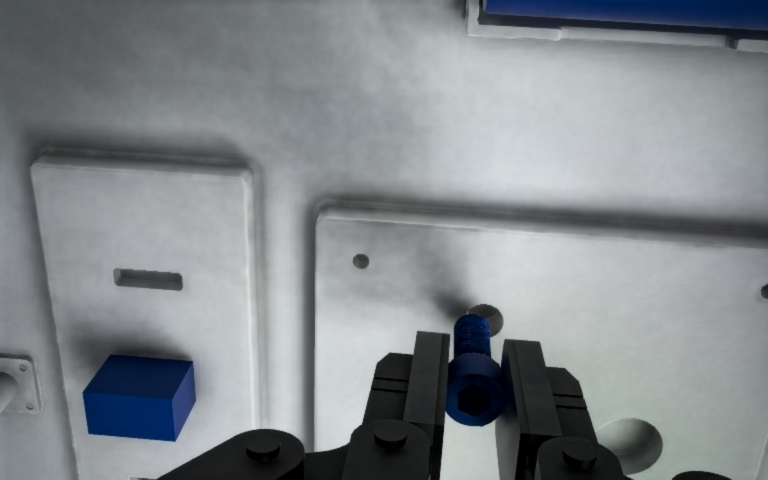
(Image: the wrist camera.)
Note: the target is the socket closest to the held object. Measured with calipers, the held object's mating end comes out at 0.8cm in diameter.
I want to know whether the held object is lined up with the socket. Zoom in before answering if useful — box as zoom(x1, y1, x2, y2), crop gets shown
zoom(380, 240, 540, 400)
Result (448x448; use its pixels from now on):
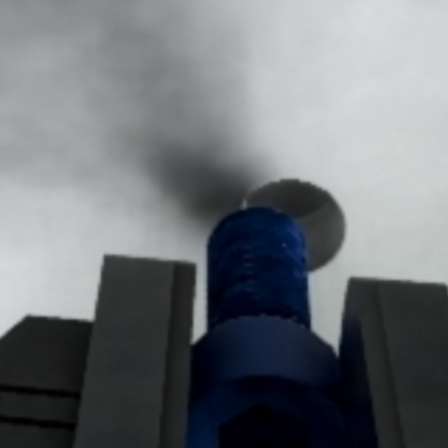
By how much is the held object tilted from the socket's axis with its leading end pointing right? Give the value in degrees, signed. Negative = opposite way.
0
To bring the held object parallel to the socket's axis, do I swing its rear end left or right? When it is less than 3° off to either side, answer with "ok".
ok
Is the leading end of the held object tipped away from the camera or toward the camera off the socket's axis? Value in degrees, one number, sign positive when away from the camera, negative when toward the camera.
1
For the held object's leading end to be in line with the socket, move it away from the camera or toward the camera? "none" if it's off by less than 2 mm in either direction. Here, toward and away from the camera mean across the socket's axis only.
none
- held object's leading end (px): (256, 249)
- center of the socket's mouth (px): (289, 228)
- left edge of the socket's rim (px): (235, 229)
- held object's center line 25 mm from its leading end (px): (261, 424)
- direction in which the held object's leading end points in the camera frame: [0.08, -0.40, 0.91]
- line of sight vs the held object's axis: 30°
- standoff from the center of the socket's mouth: 3.8 mm
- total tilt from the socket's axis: 1°
